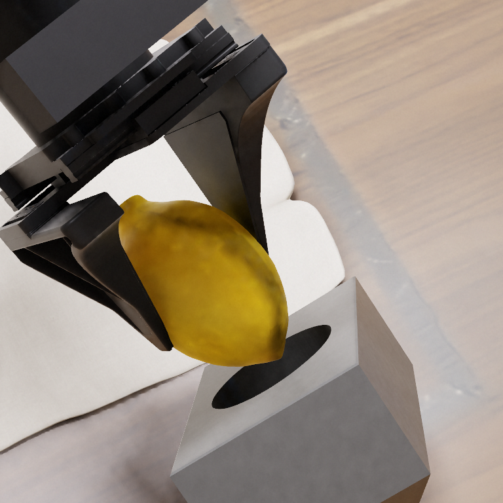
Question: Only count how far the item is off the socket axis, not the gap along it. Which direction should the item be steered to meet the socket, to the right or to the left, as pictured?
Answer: It should be steered to the left.
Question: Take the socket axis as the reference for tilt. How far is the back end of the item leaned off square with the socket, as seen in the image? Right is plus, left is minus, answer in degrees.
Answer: -12°
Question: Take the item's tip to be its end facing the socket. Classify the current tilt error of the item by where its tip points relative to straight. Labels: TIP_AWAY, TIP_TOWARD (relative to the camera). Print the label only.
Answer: TIP_TOWARD
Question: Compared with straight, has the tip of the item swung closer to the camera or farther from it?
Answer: closer
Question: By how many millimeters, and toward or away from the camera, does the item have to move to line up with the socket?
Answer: 8.8 mm away from the camera.
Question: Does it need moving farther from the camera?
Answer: Yes.
